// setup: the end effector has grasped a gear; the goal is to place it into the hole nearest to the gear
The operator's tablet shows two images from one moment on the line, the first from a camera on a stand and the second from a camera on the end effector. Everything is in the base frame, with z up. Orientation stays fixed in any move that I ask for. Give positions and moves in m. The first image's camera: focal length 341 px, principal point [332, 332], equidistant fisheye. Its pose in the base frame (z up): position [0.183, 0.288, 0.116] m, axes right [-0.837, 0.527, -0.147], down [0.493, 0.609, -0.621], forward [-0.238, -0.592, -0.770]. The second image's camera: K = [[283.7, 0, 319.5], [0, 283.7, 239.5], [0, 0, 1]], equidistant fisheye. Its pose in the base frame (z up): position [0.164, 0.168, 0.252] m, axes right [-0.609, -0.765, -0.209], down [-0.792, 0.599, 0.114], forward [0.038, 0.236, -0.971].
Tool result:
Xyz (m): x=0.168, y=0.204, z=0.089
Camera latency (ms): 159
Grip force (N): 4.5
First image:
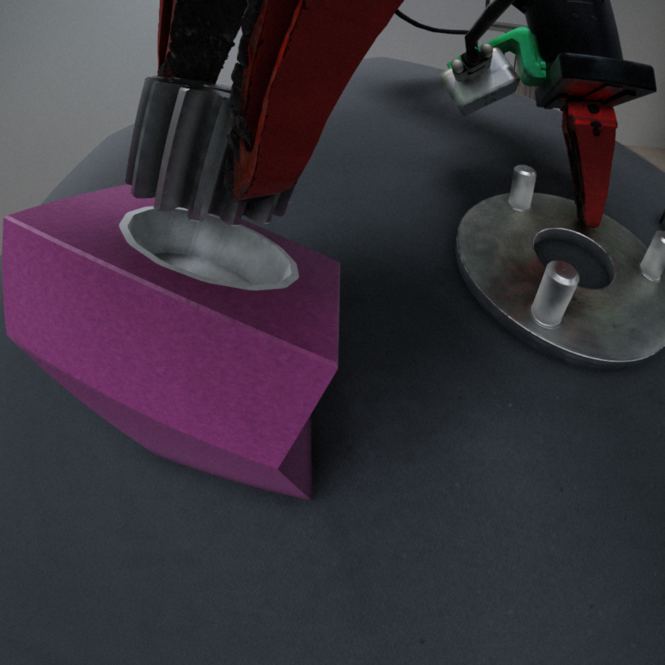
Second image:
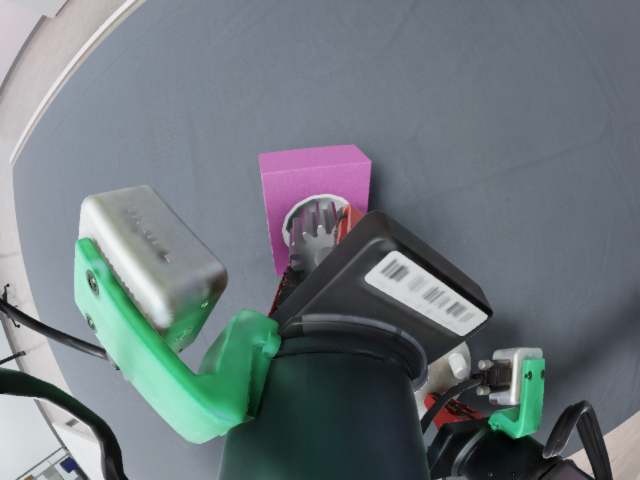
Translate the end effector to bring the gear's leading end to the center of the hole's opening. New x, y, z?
x=0.172, y=0.207, z=0.076
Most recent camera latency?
159 ms
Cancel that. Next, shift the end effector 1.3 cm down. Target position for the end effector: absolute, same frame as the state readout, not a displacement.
x=0.168, y=0.204, z=0.076
